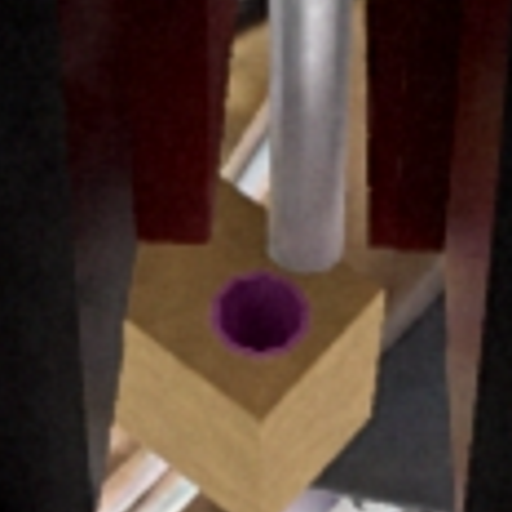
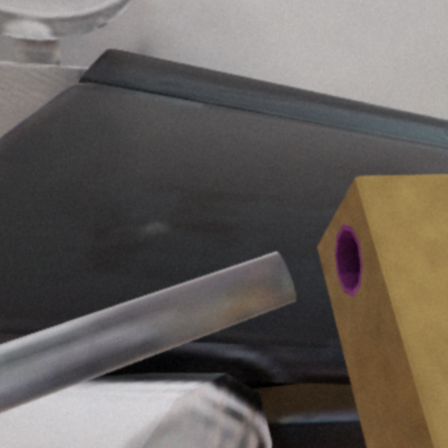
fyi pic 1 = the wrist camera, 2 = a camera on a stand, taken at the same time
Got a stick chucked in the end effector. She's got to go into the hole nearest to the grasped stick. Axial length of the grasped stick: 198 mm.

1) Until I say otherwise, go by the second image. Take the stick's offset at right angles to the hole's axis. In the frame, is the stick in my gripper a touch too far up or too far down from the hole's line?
down
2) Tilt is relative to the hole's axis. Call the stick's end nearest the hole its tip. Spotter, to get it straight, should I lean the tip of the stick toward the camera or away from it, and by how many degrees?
Away from the camera, 7°
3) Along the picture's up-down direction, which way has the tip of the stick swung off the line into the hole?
Upward
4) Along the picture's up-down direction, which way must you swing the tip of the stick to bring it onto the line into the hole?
Downward
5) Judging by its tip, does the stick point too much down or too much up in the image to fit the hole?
up
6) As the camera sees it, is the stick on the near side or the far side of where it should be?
the far side
